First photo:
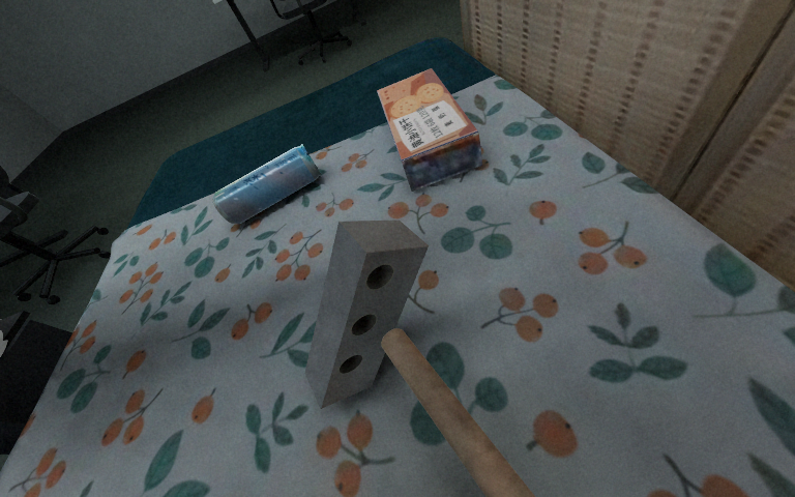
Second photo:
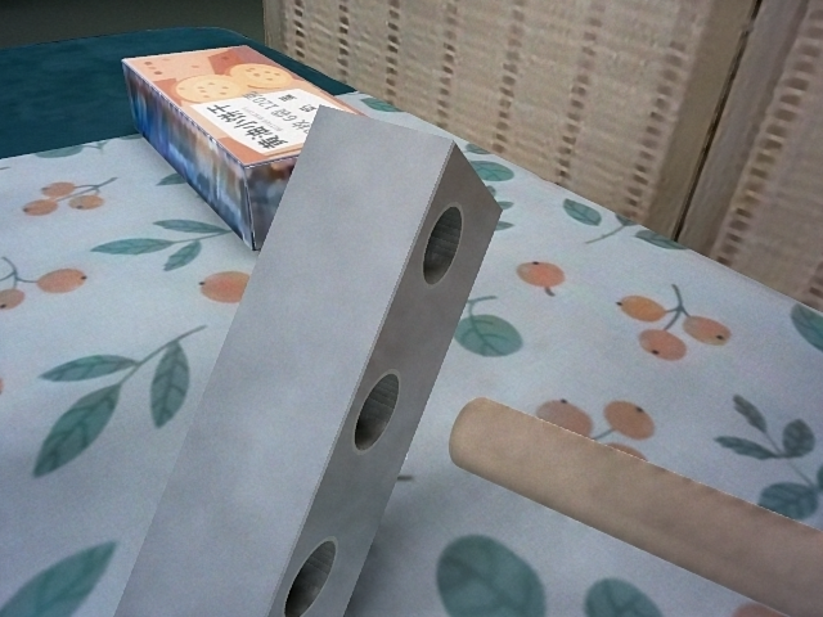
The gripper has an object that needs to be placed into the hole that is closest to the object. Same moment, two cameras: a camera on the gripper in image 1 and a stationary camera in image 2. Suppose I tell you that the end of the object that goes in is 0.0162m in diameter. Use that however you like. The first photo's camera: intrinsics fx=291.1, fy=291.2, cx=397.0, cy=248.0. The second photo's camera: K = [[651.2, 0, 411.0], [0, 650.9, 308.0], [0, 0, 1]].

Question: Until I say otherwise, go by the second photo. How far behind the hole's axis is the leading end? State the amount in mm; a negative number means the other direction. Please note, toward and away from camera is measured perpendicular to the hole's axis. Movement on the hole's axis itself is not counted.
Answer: +8
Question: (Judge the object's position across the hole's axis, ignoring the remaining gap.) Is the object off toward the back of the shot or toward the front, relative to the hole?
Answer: Toward the back
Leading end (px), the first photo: (389, 334)
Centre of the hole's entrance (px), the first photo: (364, 324)
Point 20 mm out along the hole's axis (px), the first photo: (380, 348)
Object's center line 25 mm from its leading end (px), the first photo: (413, 366)
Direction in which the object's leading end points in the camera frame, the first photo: [-0.56, -0.53, 0.64]
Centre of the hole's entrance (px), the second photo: (377, 412)
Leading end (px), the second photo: (455, 425)
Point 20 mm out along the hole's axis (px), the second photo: (460, 450)
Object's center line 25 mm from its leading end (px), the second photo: (564, 471)
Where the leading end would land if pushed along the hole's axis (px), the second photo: (398, 399)
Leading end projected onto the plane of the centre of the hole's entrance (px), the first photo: (377, 318)
